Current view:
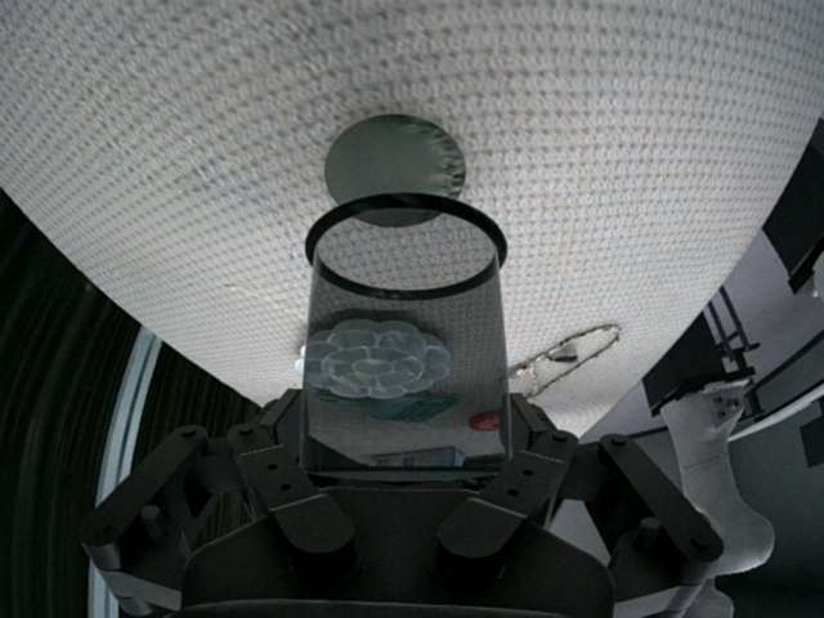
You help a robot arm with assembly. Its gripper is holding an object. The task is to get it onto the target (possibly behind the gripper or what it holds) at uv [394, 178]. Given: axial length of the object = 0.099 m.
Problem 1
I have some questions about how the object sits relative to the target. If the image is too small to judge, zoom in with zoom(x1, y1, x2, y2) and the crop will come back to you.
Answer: zoom(190, 50, 700, 560)
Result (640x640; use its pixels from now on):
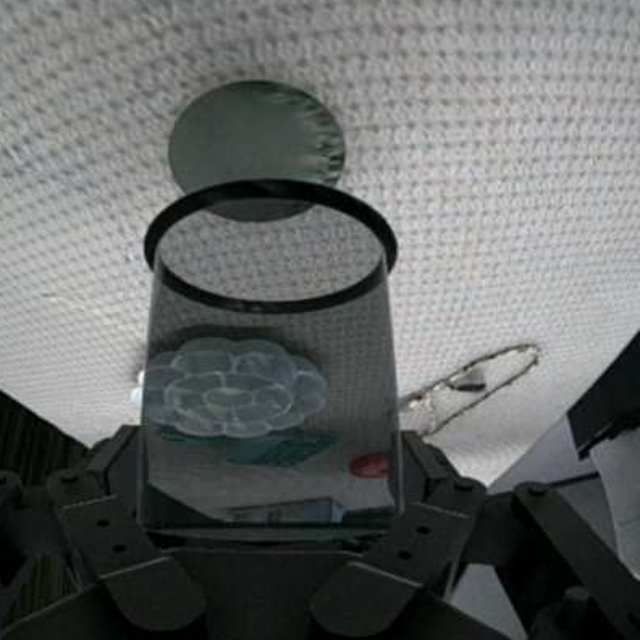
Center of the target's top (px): (256,160)
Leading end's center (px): (269,253)
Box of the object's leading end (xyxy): [146, 174, 391, 303]
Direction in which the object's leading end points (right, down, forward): [0.00, -0.93, 0.37]
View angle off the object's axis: 59 degrees
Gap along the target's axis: 52 mm
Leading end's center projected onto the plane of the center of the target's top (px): (268,166)
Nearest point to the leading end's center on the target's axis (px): (255,247)
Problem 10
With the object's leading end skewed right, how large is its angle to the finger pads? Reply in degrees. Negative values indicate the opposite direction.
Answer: -1
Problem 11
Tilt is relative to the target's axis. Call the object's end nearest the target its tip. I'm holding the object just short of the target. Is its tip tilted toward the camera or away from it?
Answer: Toward the camera.
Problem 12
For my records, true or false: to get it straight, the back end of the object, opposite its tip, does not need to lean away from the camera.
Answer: True
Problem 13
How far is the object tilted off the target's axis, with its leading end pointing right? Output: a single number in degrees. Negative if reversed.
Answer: 1
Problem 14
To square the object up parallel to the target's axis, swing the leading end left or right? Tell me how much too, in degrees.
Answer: 1 degree left
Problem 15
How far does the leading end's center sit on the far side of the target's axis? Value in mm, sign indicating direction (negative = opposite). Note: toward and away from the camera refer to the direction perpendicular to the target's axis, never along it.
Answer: 3
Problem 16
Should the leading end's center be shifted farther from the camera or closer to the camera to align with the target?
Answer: Closer
